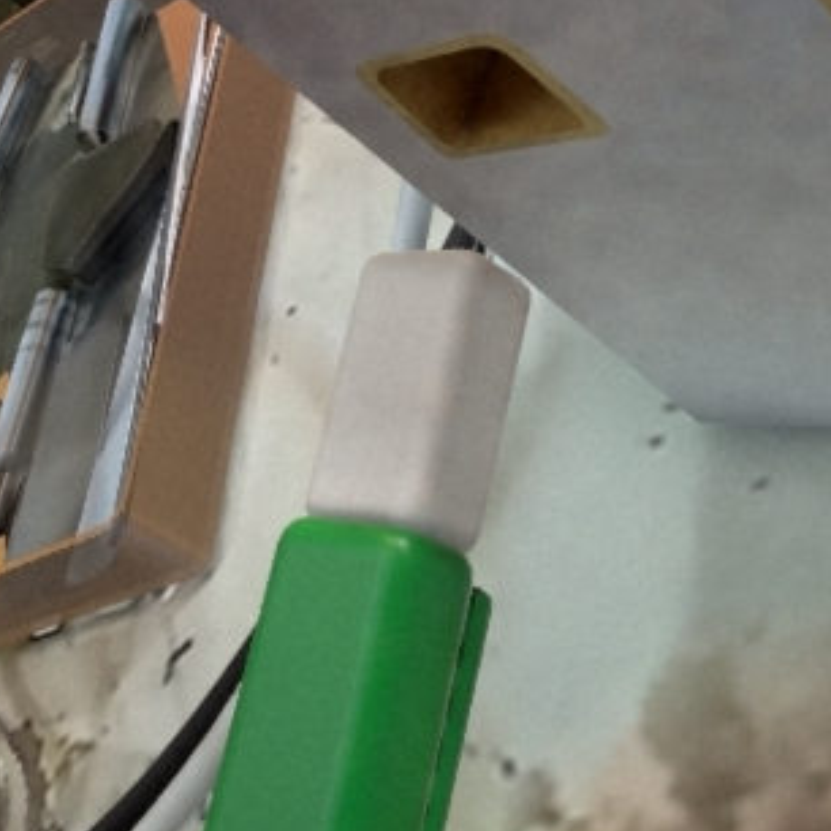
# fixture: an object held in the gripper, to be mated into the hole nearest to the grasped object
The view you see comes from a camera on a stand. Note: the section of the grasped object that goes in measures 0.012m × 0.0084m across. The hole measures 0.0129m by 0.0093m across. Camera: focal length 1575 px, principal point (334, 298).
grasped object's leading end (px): (450, 264)
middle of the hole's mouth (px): (474, 99)
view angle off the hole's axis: 61 degrees
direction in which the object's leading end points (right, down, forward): [0.24, -0.94, 0.24]
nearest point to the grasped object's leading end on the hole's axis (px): (409, 256)
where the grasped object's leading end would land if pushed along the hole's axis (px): (514, 105)
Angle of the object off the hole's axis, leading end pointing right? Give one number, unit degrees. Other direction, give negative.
-9
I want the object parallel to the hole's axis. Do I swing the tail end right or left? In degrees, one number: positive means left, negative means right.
9
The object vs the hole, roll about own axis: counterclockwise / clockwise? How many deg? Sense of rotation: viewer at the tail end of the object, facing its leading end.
clockwise, 6 degrees
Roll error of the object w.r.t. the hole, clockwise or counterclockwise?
clockwise
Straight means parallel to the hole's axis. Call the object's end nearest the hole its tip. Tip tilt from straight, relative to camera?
6° toward the camera.
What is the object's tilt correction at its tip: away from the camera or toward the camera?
The tip needs 6° away from the camera.
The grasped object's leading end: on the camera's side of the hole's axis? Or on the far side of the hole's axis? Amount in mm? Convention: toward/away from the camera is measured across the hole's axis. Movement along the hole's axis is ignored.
camera's side, 1.3 mm
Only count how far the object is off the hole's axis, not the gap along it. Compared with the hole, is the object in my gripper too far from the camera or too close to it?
It's too close to the camera.
